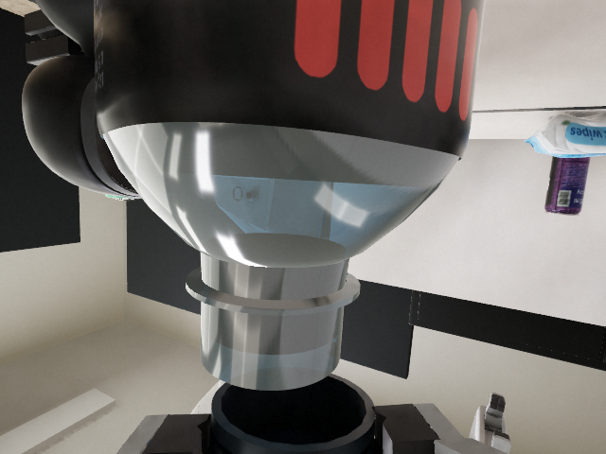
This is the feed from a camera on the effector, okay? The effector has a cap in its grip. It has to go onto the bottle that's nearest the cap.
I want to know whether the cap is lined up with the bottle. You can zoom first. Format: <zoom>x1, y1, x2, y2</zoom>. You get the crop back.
<zoom>130, 124, 460, 454</zoom>
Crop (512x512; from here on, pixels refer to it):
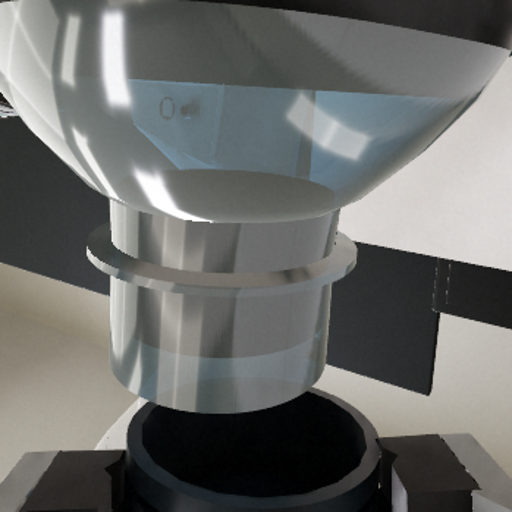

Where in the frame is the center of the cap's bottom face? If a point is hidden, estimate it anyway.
(254, 426)

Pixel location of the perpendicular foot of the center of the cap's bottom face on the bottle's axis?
(215, 425)

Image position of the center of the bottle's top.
(219, 348)

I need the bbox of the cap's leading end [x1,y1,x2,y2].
[127, 375, 380, 508]

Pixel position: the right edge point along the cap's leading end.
(377, 431)

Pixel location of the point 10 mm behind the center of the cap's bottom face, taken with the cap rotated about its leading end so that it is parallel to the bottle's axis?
(250, 484)

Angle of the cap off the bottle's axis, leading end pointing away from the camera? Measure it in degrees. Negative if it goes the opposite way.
+8

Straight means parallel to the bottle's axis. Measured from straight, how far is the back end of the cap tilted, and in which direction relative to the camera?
8°, toward the camera

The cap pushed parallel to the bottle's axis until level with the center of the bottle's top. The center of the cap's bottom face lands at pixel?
(259, 349)

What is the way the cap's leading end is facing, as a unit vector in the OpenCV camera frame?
[0.06, -1.00, 0.00]
